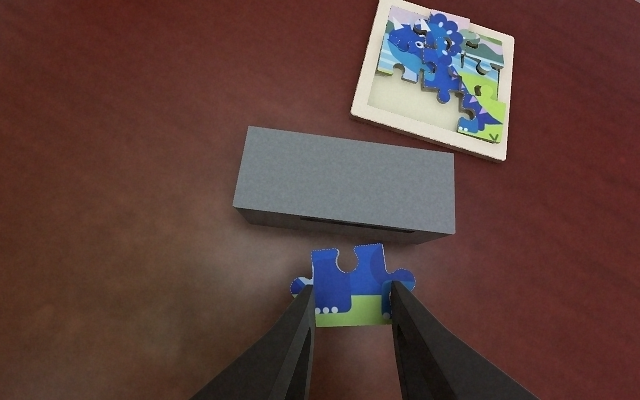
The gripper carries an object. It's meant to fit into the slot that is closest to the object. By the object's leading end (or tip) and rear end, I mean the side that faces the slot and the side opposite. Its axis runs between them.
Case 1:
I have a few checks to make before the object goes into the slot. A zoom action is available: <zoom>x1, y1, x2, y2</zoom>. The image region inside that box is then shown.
<zoom>200, 160, 440, 400</zoom>
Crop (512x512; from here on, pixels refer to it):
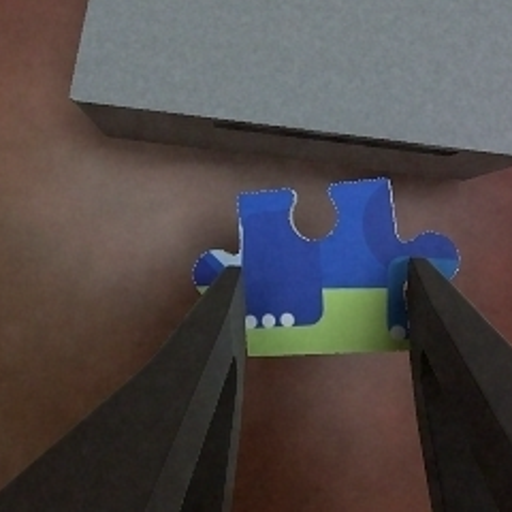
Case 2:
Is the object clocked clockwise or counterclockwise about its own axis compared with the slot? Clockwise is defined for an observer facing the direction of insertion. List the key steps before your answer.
Across its leading end, its midline runs from (239, 194) to (389, 178)
Matched to the slot, that would run from (235, 191) to (386, 182)
So it's rolled about 21° counterclockwise
Answer: Counterclockwise
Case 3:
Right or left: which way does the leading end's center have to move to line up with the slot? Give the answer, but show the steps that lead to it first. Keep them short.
Leading end at (311, 186), slot at (335, 139)
Gap along the axis ≈ 12.3 mm
Pushed straight in, it lands at (317, 124)
Its miss has a component of 19.2 px left
Scale that way ≈ 4.87 px/mm
Offset = 19.2 / 4.87 = 3.9 mm
Answer: Right
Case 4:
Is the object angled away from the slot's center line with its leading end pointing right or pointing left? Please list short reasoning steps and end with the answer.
Leading end at (311, 186)
20 mm back along its center line: (322, 297)
If it were straight, that would be at (302, 296)
The difference has a component of 20.2 px right
At about 5.54 px/mm, that's 20.2 / 5.54 = 3.6 mm
Its rear end leans asin(3.6 / 20) = 10° that way, so its leading end points left
Answer: Left
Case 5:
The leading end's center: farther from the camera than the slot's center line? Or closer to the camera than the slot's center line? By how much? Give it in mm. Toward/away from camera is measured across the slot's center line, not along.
Unclear from this view: somewhere between 20.0 mm closer and 10.0 mm closer. I'd look again from closer, or from another side.
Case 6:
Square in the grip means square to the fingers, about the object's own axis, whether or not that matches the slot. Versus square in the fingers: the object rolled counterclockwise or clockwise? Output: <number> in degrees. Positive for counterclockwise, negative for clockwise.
12
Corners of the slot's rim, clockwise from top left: (213, 121), (460, 152), (449, 156), (213, 127)
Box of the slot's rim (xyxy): [213, 121, 460, 156]
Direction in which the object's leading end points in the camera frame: [-0.07, -0.95, 0.29]
